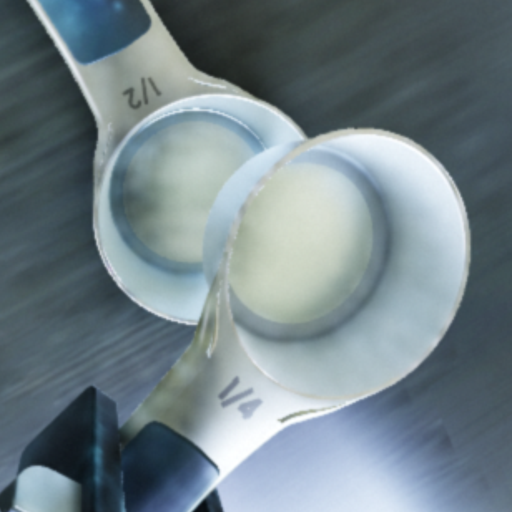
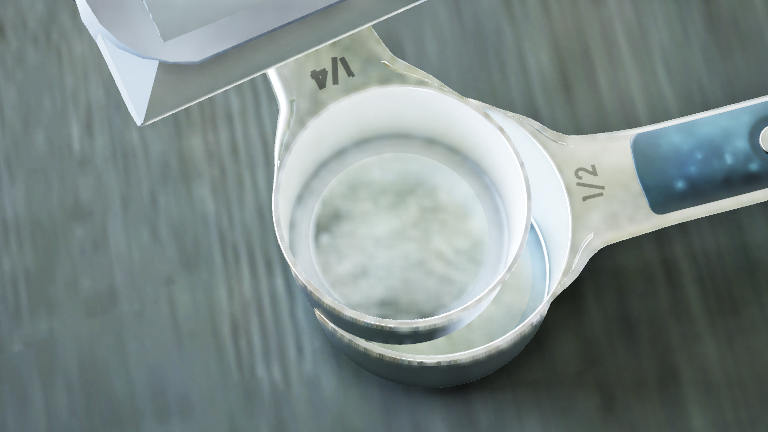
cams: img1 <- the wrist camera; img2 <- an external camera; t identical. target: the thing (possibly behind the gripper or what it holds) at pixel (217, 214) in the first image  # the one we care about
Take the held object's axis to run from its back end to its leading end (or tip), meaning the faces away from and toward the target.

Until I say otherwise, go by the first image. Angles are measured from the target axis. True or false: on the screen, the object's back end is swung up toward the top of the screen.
True
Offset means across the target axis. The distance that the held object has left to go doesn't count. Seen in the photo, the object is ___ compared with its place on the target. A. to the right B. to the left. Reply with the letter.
A
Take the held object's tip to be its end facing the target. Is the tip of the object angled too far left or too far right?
Too far left
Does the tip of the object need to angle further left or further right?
Further right
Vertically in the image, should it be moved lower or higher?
Higher
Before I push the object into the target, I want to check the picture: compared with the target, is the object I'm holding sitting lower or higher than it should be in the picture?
lower
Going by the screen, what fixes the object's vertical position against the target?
Bring it higher
